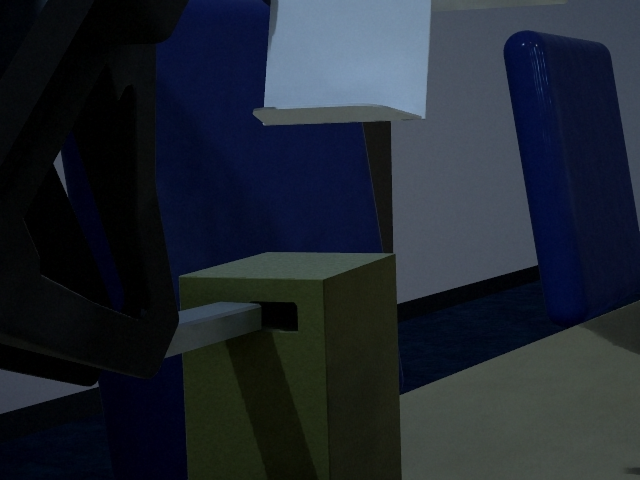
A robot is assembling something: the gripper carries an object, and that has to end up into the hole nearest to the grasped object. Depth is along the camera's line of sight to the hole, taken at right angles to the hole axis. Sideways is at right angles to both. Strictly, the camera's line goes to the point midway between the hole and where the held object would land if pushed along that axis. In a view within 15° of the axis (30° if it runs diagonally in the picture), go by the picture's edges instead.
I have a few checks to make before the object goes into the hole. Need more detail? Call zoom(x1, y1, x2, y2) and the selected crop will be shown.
zoom(120, 200, 330, 410)
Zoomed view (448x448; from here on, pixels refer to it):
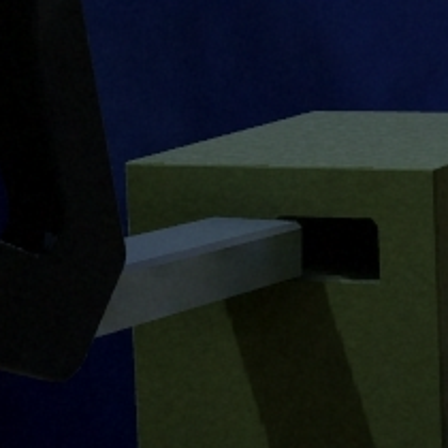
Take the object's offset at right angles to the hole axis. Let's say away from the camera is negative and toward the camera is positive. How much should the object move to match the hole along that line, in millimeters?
+7.6 mm
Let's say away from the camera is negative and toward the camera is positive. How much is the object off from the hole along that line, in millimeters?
-7.6 mm
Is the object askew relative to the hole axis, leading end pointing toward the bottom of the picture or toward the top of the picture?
Down
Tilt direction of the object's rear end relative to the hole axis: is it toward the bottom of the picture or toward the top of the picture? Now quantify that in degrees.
Up, 3°
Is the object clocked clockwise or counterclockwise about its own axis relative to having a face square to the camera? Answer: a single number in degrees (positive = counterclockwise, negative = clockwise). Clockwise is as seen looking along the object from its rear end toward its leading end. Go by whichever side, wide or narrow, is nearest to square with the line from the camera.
-16
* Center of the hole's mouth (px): [325, 249]
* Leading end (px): [254, 245]
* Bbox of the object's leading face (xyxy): [208, 216, 301, 275]
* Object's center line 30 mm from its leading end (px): [123, 280]
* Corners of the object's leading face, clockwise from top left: [208, 216], [301, 221], [301, 275], [208, 269]
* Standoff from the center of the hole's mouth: 1.0 mm
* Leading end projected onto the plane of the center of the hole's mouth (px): [258, 244]
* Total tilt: 3°
